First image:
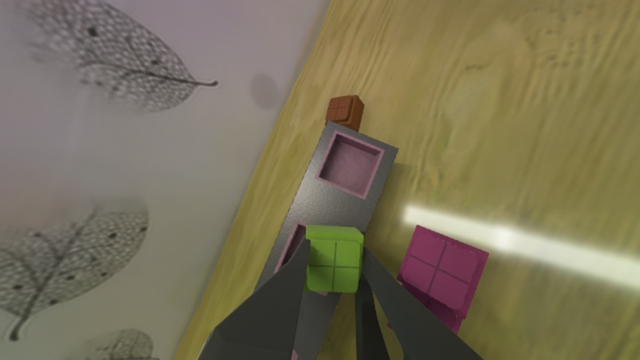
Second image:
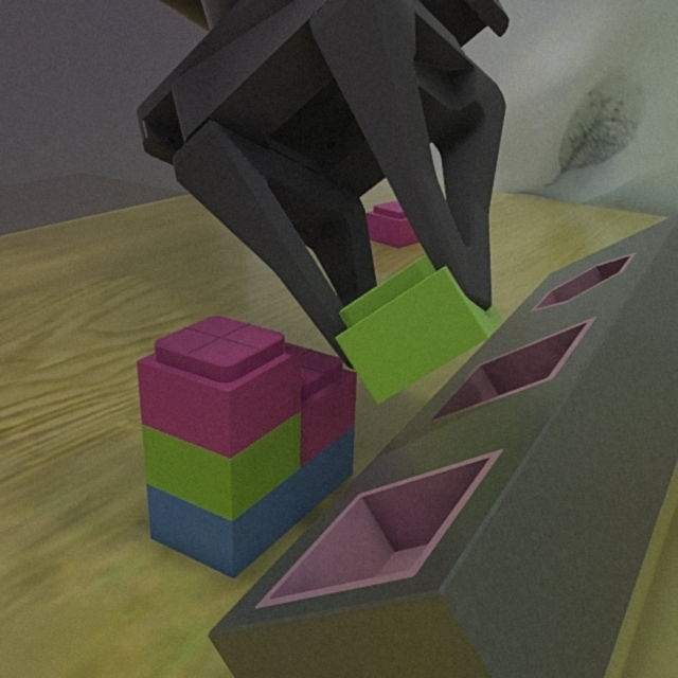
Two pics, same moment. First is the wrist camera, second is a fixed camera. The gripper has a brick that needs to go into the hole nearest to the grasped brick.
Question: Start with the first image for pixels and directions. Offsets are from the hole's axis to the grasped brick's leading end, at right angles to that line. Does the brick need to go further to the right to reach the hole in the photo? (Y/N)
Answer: N
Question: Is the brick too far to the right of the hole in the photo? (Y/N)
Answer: Y
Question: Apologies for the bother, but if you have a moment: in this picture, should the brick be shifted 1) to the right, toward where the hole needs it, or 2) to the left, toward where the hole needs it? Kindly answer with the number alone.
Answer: 2
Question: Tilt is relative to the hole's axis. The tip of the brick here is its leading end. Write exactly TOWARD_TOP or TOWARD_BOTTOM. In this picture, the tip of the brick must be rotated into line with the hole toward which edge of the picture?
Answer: TOWARD_BOTTOM
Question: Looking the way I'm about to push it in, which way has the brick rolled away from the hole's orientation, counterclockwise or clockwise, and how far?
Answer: Counterclockwise, 19°.
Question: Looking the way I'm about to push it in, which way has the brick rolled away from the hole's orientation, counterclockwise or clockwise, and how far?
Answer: Counterclockwise, 19°.
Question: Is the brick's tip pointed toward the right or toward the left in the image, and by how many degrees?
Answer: Toward the left, 3°
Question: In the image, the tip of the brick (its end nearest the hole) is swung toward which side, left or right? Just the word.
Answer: left
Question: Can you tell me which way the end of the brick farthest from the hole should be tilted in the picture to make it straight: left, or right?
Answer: Left
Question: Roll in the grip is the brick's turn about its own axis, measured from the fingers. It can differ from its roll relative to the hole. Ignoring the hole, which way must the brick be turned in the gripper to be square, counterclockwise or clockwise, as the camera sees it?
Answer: It must be turned clockwise in the gripper.
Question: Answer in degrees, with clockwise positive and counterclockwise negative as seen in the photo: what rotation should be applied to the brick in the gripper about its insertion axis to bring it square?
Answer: +9°
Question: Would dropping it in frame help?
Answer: Yes
